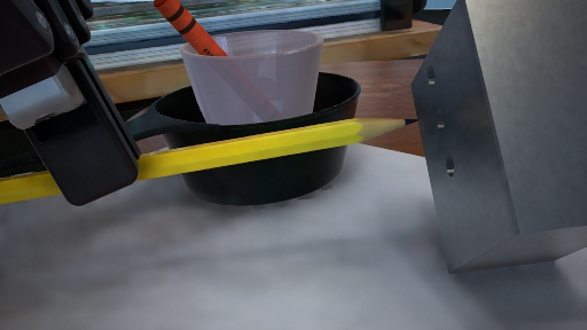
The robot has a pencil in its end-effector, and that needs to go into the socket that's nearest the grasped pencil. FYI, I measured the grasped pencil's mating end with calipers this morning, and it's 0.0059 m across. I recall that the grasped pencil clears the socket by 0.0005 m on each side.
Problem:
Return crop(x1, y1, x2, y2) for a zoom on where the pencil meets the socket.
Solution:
crop(330, 40, 510, 220)
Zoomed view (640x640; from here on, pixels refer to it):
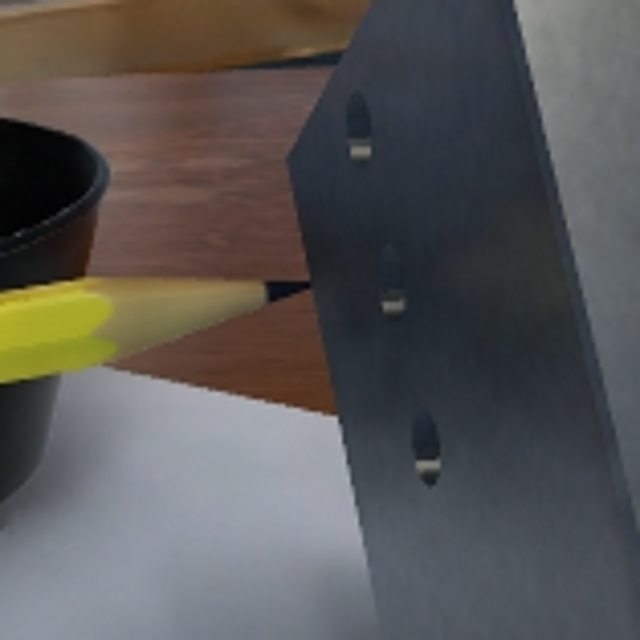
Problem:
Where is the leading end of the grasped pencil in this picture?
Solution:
(313, 284)
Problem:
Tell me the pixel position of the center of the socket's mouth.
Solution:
(391, 284)
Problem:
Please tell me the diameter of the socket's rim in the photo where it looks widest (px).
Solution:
80 px
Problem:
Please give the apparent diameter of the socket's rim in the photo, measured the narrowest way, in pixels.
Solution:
26 px
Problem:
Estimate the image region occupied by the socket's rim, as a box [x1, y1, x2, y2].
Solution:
[378, 244, 405, 324]
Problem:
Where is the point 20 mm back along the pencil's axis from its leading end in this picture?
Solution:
(84, 323)
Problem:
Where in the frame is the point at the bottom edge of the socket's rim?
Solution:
(395, 325)
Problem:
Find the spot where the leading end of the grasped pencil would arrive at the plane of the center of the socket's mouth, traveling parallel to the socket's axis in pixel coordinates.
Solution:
(385, 276)
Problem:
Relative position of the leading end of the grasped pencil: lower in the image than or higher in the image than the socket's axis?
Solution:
Higher
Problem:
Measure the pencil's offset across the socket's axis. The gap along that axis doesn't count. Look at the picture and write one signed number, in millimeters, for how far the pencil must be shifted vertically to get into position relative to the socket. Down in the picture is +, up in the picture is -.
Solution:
+1 mm
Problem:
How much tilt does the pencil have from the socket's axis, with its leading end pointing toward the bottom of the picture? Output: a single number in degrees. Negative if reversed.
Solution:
-4
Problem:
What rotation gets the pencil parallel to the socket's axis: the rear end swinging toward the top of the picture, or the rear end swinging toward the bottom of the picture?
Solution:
Up
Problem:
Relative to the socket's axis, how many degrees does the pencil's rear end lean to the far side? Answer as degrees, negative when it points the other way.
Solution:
2
